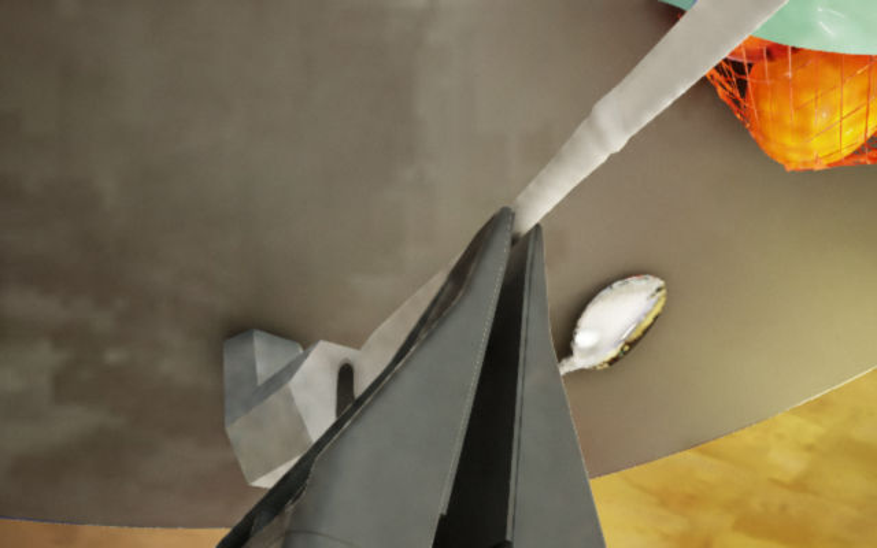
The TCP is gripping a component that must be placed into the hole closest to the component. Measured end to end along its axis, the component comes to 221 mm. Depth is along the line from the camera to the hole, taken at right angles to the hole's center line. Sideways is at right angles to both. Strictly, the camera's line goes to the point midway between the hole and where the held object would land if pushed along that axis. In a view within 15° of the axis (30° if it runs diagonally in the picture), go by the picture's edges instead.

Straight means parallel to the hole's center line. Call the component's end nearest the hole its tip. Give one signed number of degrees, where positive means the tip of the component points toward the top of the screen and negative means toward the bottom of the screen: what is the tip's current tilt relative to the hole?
-8
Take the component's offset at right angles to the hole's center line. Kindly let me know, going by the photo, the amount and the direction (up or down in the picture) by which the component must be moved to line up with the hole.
Down, 1 mm
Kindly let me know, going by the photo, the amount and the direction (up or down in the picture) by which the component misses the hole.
Up, 1 mm
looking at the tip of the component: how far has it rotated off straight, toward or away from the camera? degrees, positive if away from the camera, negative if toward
+2°
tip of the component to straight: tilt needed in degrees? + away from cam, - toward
-2°
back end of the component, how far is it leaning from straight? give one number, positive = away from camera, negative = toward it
-2°
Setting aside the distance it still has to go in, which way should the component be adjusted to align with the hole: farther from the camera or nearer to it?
Nearer
